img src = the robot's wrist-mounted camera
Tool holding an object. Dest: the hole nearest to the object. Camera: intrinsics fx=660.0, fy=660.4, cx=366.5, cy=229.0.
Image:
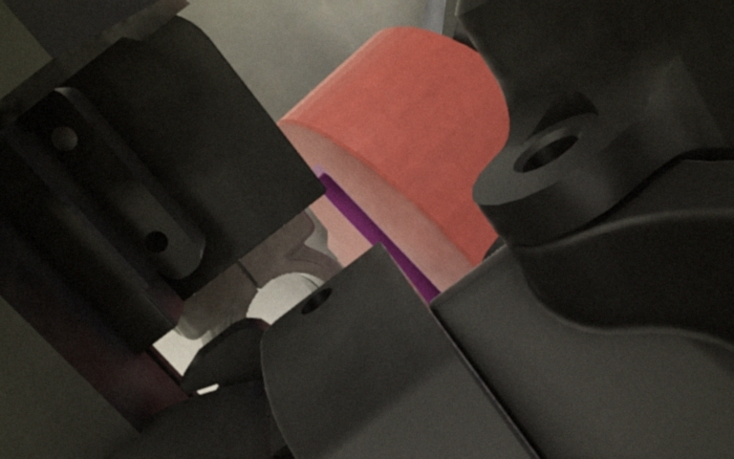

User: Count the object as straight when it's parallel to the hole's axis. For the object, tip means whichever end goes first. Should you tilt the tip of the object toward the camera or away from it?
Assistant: toward
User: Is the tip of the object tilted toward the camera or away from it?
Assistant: away
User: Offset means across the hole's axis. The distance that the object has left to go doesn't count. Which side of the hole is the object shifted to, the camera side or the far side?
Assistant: The camera side, 4.7 mm.
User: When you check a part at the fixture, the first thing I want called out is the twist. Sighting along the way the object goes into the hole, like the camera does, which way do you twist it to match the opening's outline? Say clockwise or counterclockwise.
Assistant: counterclockwise
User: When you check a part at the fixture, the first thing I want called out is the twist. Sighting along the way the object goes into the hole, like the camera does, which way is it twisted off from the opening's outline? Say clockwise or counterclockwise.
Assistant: clockwise
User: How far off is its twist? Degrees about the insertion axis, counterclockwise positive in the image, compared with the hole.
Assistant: -14.2
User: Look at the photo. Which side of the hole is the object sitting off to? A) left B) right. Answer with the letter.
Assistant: A
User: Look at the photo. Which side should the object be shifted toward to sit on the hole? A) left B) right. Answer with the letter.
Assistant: B
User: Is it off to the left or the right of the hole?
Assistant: left
